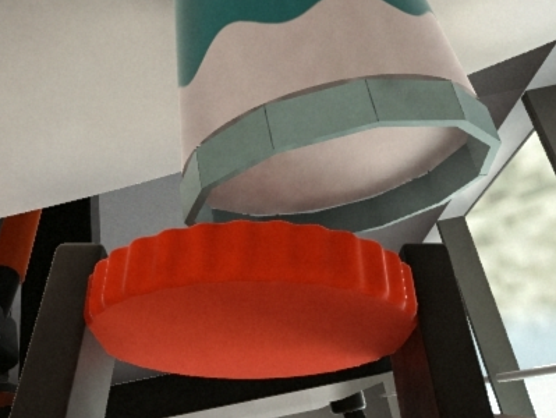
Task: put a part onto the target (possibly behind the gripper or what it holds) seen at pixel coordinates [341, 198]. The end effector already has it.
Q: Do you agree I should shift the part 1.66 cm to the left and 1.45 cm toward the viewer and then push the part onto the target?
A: Not yet. That move goes the wrong way. Swing the part's rear end 9° to the right and 11° away from the viewer, pivoting on its leading end. Move the part 1.66 cm to the right and 1.45 cm toward the viewer. Then guide it straight on.
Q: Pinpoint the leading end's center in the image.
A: (252, 292)
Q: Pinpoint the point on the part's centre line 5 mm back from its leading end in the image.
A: (252, 322)
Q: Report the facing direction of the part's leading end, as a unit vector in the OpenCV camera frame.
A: [-0.02, -0.81, 0.58]
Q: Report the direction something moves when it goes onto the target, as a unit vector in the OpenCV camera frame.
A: [-0.19, -0.88, 0.43]
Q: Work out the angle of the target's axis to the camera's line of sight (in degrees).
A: 71°
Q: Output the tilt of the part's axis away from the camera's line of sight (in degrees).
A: 69°
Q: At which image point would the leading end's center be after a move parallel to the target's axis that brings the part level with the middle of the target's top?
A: (244, 247)
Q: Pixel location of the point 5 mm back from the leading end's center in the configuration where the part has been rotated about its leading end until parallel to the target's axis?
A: (258, 323)
